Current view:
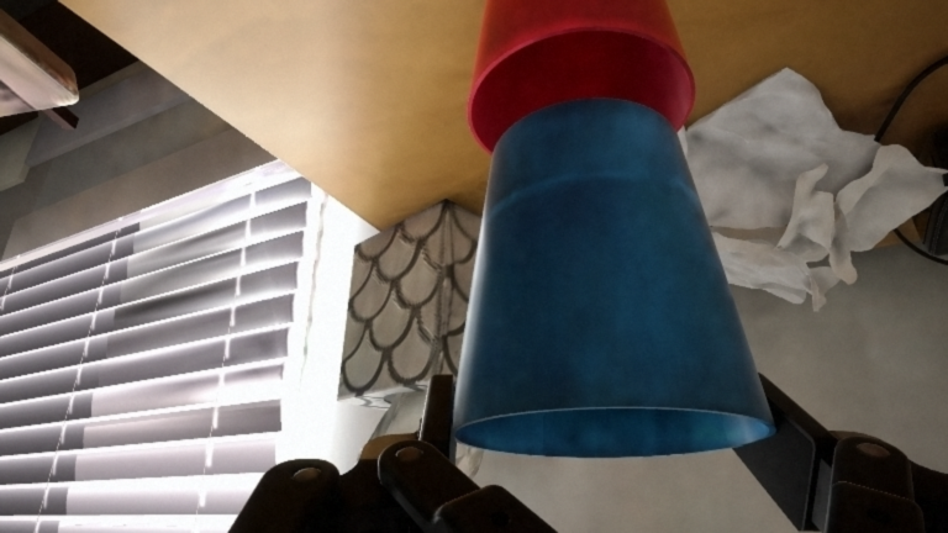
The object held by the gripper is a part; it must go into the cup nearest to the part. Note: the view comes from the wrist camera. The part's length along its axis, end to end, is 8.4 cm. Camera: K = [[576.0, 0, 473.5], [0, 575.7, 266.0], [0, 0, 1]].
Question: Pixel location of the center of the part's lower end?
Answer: (583, 159)

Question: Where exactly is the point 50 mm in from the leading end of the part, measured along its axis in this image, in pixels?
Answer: (594, 311)

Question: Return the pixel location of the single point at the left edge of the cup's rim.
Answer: (473, 127)

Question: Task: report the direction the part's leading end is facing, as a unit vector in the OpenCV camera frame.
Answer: [0.02, -0.90, 0.43]

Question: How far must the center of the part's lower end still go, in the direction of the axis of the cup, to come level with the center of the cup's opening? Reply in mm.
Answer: 26.8 mm

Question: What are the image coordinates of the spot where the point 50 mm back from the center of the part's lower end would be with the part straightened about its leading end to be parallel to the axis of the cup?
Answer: (594, 312)

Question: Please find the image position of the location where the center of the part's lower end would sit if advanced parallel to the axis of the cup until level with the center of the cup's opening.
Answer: (578, 91)

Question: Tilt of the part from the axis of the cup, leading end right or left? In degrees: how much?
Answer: left, 0.1°

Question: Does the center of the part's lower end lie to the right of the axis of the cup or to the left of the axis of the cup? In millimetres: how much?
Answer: right, 0.6 mm

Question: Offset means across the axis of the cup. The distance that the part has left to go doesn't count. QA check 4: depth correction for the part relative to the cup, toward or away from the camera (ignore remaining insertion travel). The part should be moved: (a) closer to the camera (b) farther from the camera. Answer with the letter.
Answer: b

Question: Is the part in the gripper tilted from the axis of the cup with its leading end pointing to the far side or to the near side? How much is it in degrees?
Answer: far side, 0.5°
